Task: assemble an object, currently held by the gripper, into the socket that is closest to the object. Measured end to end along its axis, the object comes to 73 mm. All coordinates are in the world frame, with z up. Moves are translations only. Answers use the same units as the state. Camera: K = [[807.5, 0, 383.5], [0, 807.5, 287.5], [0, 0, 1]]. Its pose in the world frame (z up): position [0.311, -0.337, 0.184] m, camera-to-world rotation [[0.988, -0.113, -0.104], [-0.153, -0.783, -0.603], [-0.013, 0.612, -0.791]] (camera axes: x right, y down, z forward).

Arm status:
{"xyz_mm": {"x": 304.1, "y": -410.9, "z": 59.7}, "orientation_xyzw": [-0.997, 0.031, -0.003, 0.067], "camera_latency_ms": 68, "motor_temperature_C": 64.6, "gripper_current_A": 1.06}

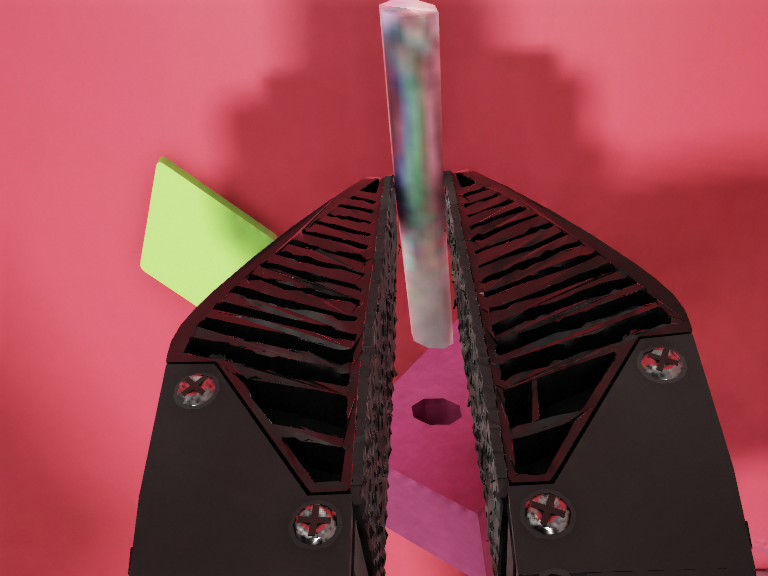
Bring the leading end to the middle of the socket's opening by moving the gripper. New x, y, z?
{"x": 302.1, "y": -438.3, "z": 54.4}
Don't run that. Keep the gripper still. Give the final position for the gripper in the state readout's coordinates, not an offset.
{"x": 304.1, "y": -410.9, "z": 59.7}
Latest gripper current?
1.06 A
